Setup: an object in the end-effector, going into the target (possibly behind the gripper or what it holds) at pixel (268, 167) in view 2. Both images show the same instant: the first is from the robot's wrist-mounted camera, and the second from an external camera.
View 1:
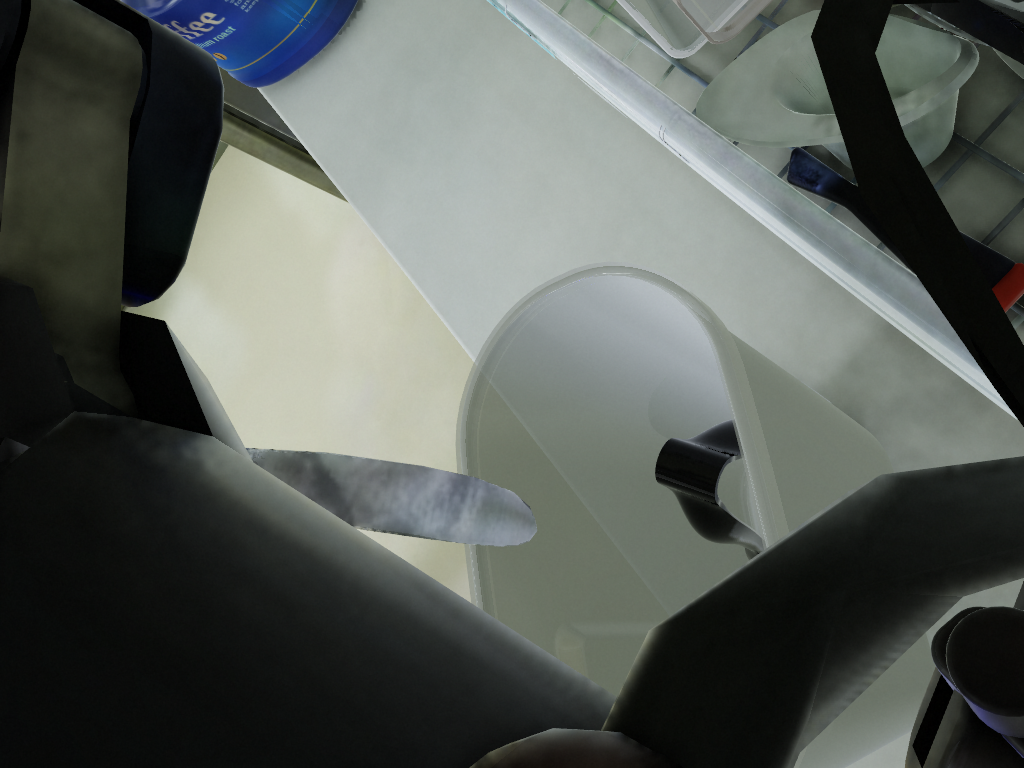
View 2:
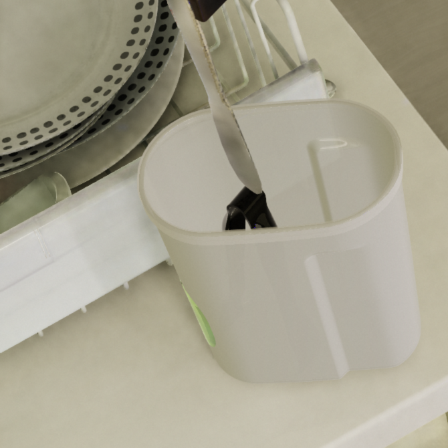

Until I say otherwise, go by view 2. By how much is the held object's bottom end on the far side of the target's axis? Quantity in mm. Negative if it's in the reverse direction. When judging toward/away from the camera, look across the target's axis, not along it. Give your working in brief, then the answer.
View 2: leading end at (256, 193), target at (268, 167)
View 1: leading end at (535, 529), target at (602, 535)
Let g be the gap along the axis, d the offset away from view 2's camera, and s the offset to the right in view 2
s ≈ -11.8 mm
In view 2 it looks -13.5 mm out along the axis: 0.61 g + 0.79 d = -13.5
In view 1 it looks 20.0 mm out along the axis: 0.53 g - 0.7 d - 0.49 s = 20.0
Solving: g = 2.1 mm, d = -18.7 mm
Final answer: -18.7

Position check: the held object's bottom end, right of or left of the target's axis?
Left

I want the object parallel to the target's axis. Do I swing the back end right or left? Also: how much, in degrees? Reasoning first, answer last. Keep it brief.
Leading end at (256, 193)
50 mm back along its center line: (240, 150)
If it were straight, that would be at (242, 144)
The difference has a component of 3.8 px left
At about 1.66 px/mm, that's 3.8 / 1.66 = 2.3 mm
Its back end leans asin(2.3 / 50) = 3° that way, so its leading end points right
Final answer: Right, 3°

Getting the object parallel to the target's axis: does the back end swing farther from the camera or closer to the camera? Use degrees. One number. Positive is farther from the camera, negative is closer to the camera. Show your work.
If it were straight, the object would be seen about 37° from end-on
It's seen about 34° from end-on
Its back end leans 37 - 34 = 3° closer to the camera, so its leading end points farther from the camera
Final answer: 3

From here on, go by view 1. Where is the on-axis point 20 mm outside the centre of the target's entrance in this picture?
(563, 529)

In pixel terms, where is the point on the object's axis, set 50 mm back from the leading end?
(411, 511)

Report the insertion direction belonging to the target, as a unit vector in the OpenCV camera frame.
[0.60, 0.21, 0.77]

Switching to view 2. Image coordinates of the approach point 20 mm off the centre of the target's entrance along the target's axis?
(263, 147)

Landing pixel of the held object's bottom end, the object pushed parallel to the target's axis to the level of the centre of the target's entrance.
(257, 195)

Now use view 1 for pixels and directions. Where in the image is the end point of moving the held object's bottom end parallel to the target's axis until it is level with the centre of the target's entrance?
(539, 530)
